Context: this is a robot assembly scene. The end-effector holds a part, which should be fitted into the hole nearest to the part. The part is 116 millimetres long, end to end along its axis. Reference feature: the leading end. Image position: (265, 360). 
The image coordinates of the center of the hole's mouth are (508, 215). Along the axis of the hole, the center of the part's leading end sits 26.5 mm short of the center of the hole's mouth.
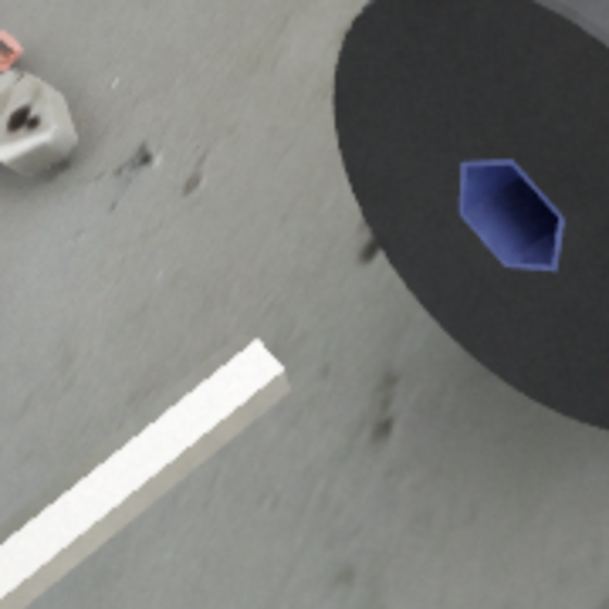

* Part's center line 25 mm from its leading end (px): (64, 527)
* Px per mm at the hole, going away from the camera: 6.3
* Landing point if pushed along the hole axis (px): (476, 226)
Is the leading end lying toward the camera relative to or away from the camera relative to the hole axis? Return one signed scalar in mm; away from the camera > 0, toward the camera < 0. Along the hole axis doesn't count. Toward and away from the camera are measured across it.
5.5
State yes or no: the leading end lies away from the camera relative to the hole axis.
Yes
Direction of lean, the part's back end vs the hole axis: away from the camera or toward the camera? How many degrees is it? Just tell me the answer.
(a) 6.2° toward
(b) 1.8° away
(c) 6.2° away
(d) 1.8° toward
c
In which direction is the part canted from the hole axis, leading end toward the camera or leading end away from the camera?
Toward
